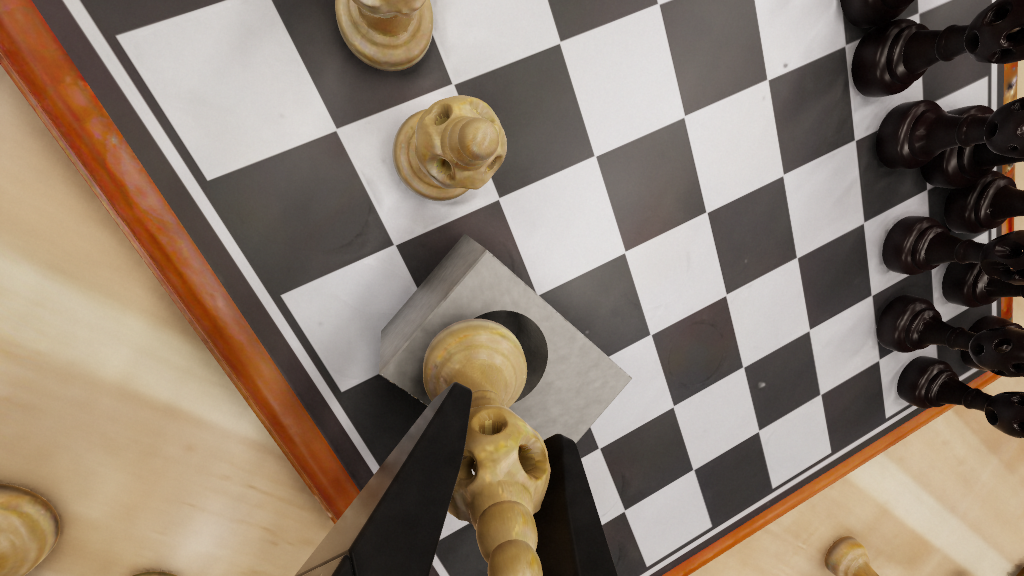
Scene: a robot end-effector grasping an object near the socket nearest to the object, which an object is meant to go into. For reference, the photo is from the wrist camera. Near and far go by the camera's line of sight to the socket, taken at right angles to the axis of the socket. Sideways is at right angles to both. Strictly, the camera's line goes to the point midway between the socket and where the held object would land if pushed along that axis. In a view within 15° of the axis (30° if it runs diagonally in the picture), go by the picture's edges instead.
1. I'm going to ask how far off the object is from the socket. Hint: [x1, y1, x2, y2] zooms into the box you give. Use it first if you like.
[230, 106, 700, 576]
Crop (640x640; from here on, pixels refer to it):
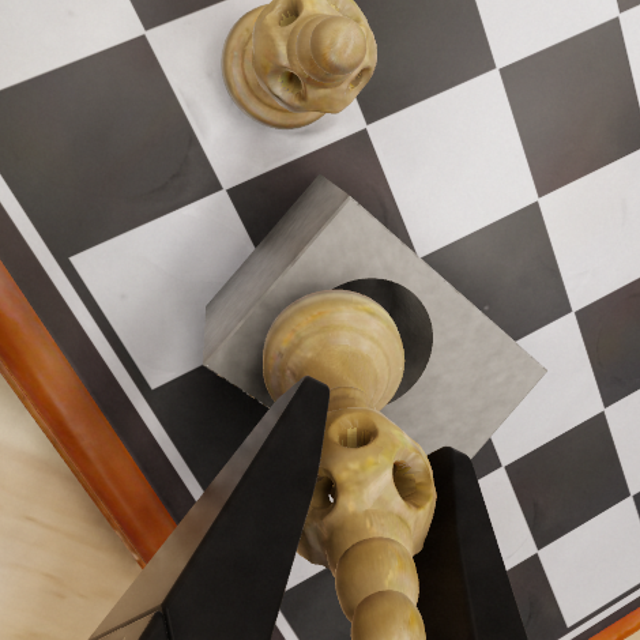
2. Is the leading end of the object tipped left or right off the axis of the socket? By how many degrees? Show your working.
Leading end at (332, 348)
50 mm back along its center line: (360, 532)
If it were straight, that would be at (405, 504)
The difference has a component of 52.9 px left
At about 8.01 px/mm, that's 52.9 / 8.01 = 6.6 mm
Its back end leans asin(6.6 / 50) = 8° that way, so its leading end points right
Answer: right, 8°
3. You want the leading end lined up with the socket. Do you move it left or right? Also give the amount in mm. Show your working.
Leading end at (332, 348), socket at (366, 346)
Gap along the axis ≈ 2.6 mm
Pushed straight in, it lands at (330, 343)
Its miss has a component of 30.1 px left
Scale that way ≈ 4.71 px/mm
Offset = 30.1 / 4.71 = 6.4 mm
Answer: right, 6.4 mm
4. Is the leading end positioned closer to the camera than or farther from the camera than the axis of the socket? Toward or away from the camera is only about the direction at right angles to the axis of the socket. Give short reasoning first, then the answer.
Leading end at (332, 348), socket at (366, 346)
Gap along the axis ≈ 2.6 mm
Pushed straight in, it lands at (330, 343)
Its miss has a component of 20.4 px closer to the camera
Scale that way ≈ 4.21 px/mm
Offset = 20.4 / 4.21 = 4.8 mm
Answer: closer
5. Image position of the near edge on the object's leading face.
(302, 294)
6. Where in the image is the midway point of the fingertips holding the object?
(361, 422)
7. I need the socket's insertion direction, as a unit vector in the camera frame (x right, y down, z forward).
[-0.27, -0.24, 0.93]
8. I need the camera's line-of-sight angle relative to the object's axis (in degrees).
28°
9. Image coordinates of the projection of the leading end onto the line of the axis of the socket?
(368, 351)
